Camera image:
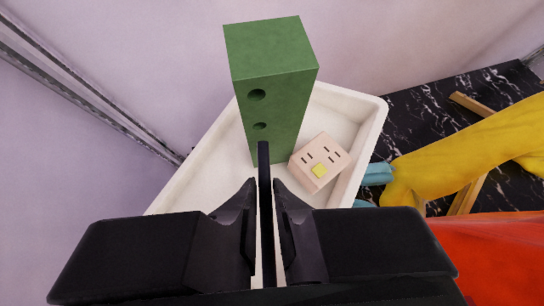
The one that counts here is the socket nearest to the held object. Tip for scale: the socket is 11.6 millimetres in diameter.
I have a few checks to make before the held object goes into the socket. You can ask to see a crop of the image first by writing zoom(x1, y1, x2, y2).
zoom(220, 90, 320, 190)
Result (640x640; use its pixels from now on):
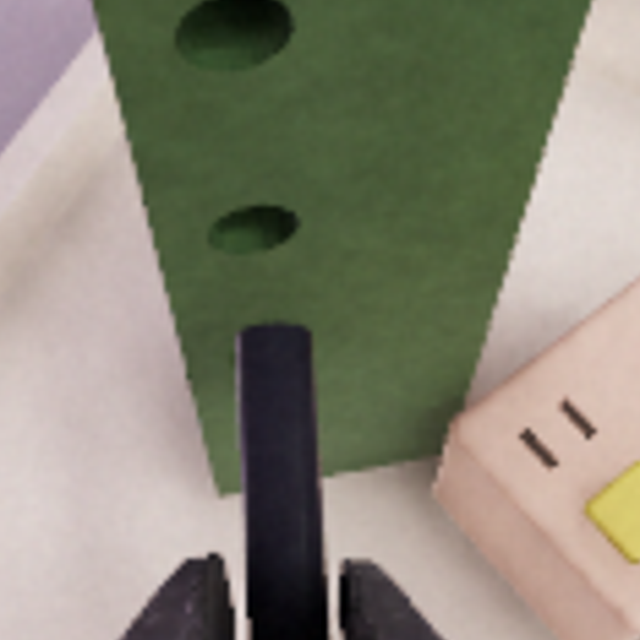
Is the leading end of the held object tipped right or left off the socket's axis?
Right
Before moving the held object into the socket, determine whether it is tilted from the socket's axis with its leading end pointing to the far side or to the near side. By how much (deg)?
Near side, 5°
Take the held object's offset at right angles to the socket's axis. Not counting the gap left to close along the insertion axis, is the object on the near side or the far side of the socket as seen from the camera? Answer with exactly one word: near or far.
far
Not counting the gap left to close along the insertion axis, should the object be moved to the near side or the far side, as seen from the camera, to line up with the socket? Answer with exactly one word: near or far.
near
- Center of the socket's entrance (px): (253, 230)
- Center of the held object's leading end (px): (273, 335)
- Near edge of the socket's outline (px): (248, 206)
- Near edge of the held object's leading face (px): (270, 322)
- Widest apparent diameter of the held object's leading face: 77 px
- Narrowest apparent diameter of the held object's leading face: 26 px
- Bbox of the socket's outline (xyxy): [206, 205, 299, 254]
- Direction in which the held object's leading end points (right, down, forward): [-0.06, -0.96, 0.29]
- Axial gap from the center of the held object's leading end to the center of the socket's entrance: 9.3 mm
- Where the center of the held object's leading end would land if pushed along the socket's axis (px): (260, 273)
